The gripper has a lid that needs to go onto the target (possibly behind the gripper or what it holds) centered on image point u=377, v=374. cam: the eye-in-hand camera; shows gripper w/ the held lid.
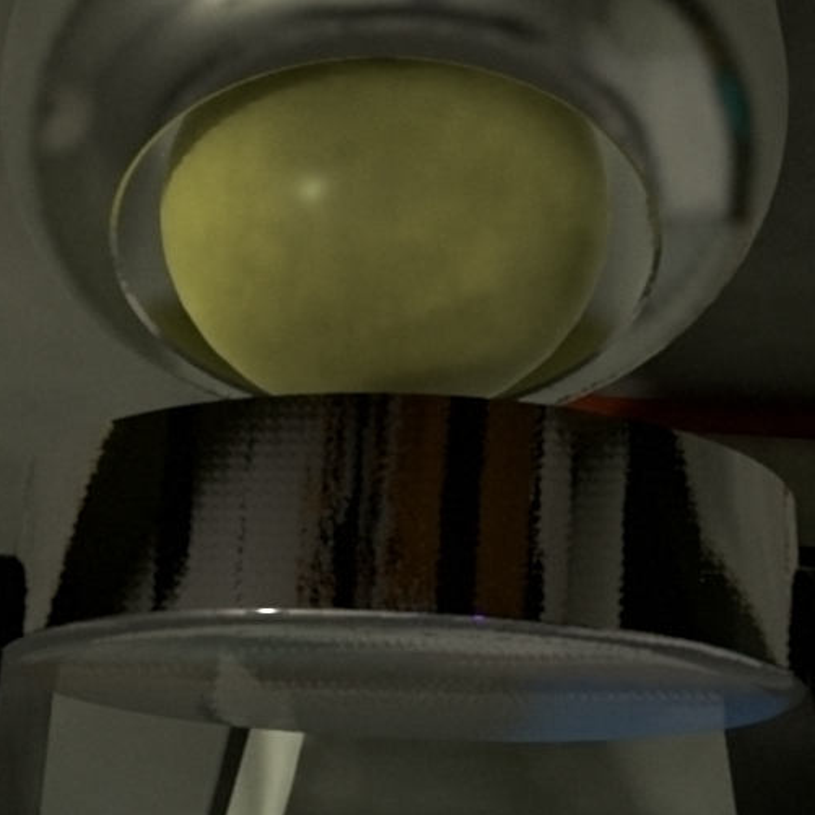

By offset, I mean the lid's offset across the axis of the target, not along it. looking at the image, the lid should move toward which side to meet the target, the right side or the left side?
the left side
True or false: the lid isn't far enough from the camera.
False
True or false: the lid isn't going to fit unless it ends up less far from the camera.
True
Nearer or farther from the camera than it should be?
farther
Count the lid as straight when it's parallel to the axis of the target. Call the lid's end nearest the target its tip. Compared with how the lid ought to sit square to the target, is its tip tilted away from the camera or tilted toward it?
Toward it
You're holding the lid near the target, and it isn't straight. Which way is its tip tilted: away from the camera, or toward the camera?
toward
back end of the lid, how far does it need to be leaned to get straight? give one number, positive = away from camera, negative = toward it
-15°
